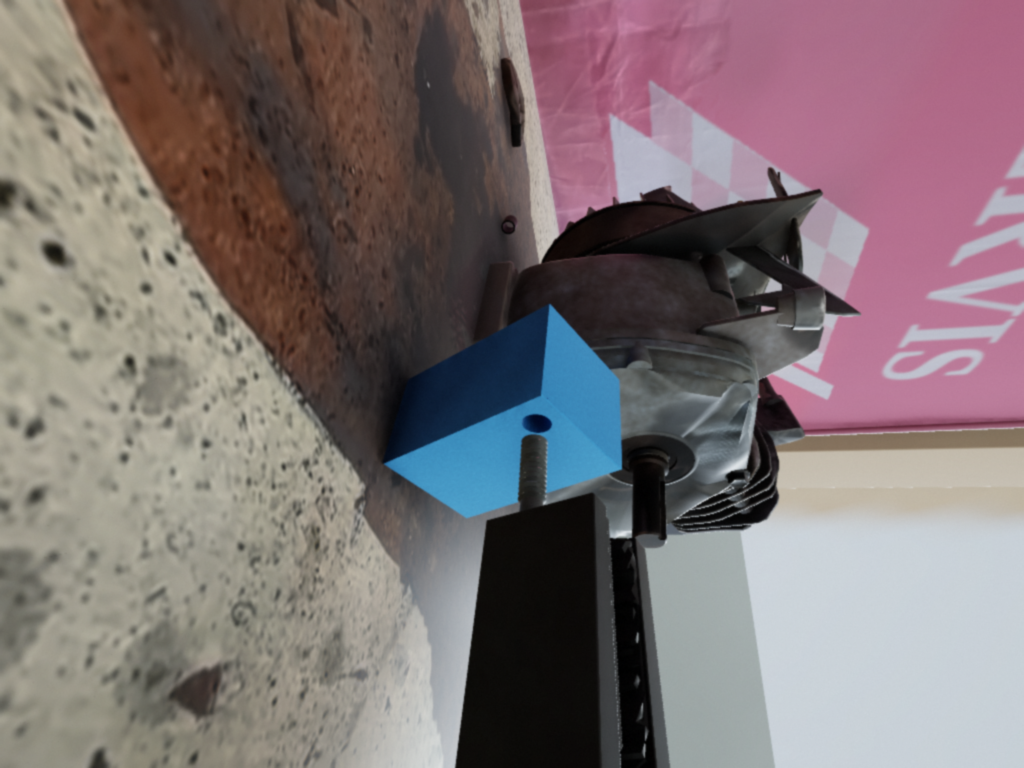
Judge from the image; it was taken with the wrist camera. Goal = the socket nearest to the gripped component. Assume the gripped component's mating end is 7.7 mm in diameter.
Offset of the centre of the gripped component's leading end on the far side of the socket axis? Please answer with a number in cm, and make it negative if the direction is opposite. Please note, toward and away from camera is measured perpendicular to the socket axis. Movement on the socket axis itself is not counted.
-0.9
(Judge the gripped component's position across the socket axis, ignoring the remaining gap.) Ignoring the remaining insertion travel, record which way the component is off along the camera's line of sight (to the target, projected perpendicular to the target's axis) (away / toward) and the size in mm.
Toward, 9 mm
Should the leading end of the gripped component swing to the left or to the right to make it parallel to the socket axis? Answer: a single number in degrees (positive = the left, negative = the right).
-2
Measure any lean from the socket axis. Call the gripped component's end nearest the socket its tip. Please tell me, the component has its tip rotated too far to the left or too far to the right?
Too far to the left.
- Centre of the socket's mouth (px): (536, 423)
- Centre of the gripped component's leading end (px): (534, 442)
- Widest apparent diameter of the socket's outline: 30 px
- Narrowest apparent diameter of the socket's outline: 19 px
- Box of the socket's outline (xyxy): [521, 414, 551, 432]
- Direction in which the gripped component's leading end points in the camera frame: [0.06, -0.74, 0.67]
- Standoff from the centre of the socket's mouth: 1.4 cm
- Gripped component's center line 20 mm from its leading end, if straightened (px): (528, 502)
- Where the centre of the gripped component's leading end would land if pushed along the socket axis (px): (537, 406)
